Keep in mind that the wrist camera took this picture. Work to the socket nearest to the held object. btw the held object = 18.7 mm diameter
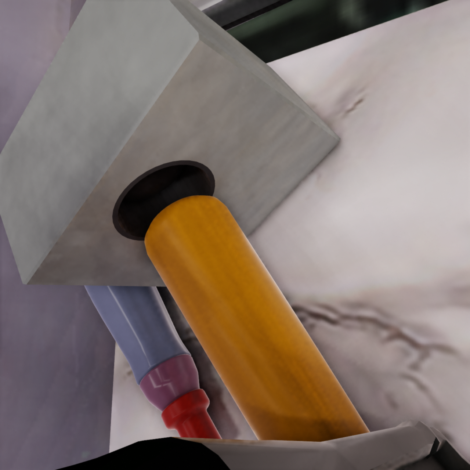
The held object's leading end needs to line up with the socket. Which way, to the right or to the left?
left
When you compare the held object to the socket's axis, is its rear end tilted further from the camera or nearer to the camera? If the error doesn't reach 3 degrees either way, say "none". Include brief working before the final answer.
Leading end at (180, 218)
30 mm back along its center line: (257, 342)
If it were straight, that would be at (254, 341)
The difference has a component of 2.8 px further from the camera
At about 1.46 px/mm, that's 2.8 / 1.46 = 1.9 mm
Its rear end leans asin(1.9 / 30) = 4° that way, so its leading end points nearer to the camera
Answer: further
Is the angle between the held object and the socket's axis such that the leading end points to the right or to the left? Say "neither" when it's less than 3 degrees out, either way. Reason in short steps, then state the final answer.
Leading end at (180, 218)
30 mm back along its center line: (257, 342)
If it were straight, that would be at (254, 341)
The difference has a component of 1.3 px to the right
At about 5.7 px/mm, that's 1.3 / 5.7 = 0.2 mm
Its rear end leans asin(0.2 / 30) = 0° that way
Answer: neither
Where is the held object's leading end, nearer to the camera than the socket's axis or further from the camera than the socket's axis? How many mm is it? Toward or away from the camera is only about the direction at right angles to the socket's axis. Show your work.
Leading end at (180, 218), socket at (166, 203)
Gap along the axis ≈ 2.6 mm
Pushed straight in, it lands at (174, 209)
Its miss has a component of 9.7 px further from the camera
Scale that way ≈ 2.87 px/mm
Offset = 9.7 / 2.87 = 3.4 mm
Answer: further, 3.4 mm
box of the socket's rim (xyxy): [118, 165, 210, 237]
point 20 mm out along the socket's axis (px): (212, 280)
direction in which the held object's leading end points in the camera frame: [-0.51, -0.75, 0.41]
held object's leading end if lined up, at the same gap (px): (171, 212)
